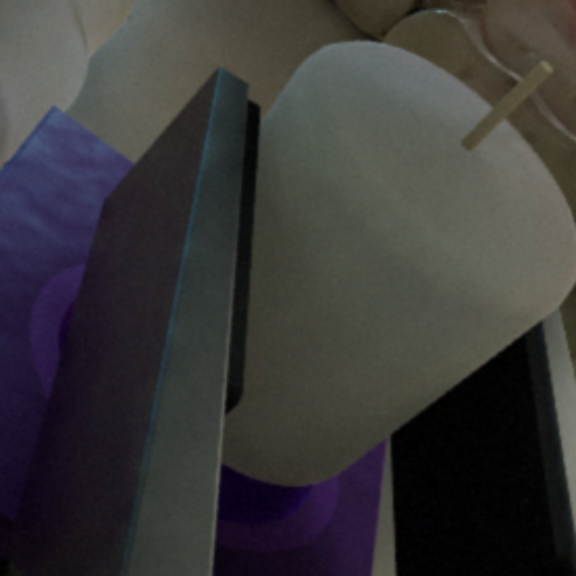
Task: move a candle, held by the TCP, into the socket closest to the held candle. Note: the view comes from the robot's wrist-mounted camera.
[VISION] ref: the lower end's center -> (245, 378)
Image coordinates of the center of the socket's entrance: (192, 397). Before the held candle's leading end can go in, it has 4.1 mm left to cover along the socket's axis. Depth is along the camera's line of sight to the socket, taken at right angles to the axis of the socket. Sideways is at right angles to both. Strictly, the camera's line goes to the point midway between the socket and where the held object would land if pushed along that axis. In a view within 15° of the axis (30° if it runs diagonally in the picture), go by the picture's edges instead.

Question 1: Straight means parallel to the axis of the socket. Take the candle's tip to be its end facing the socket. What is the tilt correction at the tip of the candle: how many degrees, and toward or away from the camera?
8° toward the camera

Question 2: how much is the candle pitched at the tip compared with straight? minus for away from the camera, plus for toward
-8°

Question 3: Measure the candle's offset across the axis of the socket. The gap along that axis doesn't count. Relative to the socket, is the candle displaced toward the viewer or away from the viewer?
Away from the viewer

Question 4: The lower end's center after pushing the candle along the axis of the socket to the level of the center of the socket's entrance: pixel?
(227, 397)

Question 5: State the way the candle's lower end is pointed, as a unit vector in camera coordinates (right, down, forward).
[-0.53, 0.58, 0.62]

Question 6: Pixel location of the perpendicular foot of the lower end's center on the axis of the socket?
(210, 377)

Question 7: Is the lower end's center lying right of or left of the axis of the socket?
Right

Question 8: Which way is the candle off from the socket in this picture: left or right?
right

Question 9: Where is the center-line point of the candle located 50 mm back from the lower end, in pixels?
(500, 110)
